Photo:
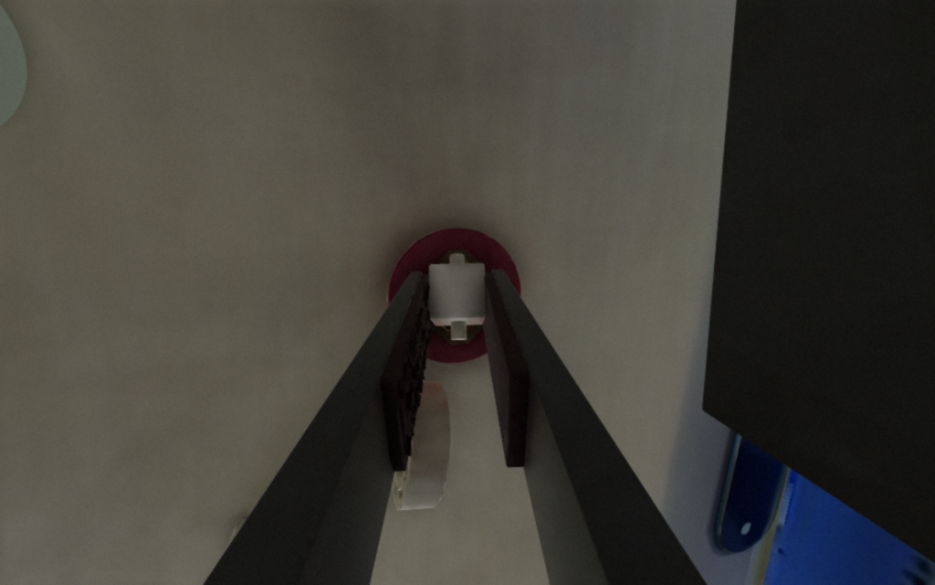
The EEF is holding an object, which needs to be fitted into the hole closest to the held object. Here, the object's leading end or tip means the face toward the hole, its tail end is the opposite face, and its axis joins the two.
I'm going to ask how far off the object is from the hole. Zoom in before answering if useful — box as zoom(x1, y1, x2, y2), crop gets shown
zoom(390, 240, 520, 370)
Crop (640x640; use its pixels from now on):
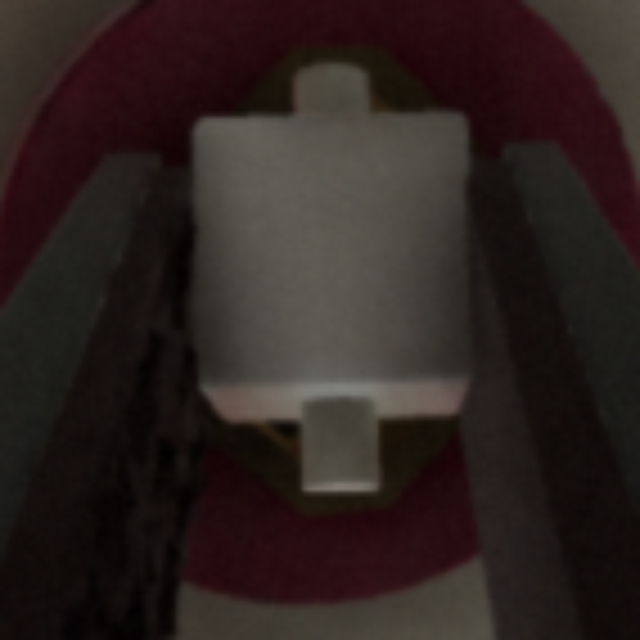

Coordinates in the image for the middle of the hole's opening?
(342, 285)

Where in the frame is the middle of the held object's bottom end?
(337, 302)

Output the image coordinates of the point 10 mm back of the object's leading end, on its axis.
(335, 270)

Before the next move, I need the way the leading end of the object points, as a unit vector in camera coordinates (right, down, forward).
[-0.01, 0.24, 0.97]

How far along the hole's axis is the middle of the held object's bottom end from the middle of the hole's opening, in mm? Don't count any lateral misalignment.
6.9 mm

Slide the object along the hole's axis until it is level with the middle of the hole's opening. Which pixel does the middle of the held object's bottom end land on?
(314, 285)

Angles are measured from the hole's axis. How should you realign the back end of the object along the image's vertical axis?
Tilt it down

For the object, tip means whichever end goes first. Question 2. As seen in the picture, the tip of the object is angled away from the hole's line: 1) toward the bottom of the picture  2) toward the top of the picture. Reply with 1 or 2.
1

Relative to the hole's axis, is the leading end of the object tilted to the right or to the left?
Right
